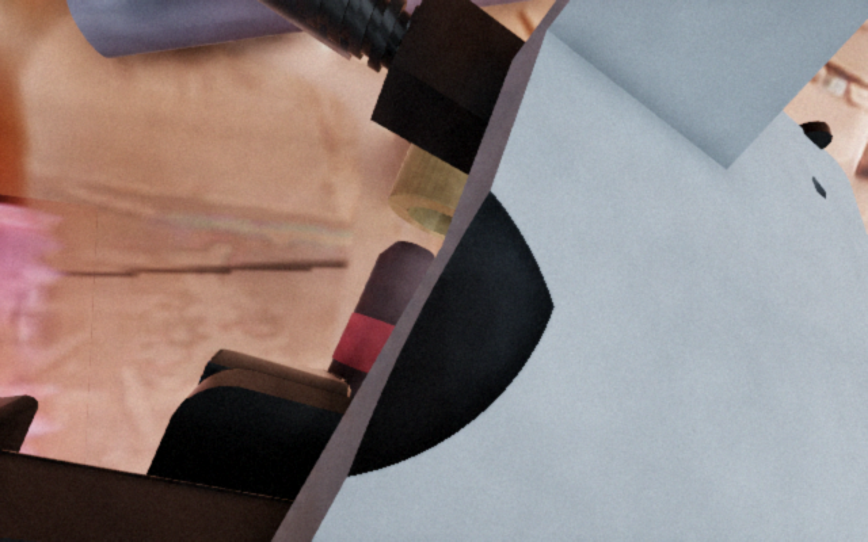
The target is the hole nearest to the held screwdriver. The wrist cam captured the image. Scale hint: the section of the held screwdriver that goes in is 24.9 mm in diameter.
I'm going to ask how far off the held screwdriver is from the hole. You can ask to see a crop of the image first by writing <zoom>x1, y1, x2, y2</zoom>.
<zoom>270, 130, 540, 400</zoom>
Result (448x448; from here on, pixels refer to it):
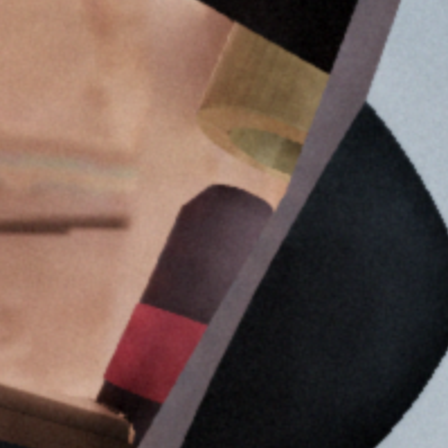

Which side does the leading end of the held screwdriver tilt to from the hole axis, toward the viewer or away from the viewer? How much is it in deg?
5° away

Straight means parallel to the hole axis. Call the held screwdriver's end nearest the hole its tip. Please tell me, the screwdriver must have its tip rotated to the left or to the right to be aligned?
To the right.

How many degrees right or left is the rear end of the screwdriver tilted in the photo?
2° right.

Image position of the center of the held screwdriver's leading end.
(240, 199)

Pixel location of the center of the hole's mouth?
(284, 157)

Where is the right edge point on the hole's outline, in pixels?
(340, 180)

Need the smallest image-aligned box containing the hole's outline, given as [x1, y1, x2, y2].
[227, 127, 340, 183]

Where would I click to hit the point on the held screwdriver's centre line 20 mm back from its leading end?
(210, 280)

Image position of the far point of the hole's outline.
(277, 170)

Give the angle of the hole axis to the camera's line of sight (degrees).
74

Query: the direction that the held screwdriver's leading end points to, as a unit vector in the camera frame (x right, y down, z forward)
[0.32, -0.92, 0.23]

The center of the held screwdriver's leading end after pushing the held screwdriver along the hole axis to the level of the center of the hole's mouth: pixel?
(261, 149)

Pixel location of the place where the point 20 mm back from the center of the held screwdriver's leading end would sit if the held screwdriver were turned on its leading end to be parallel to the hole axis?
(207, 279)
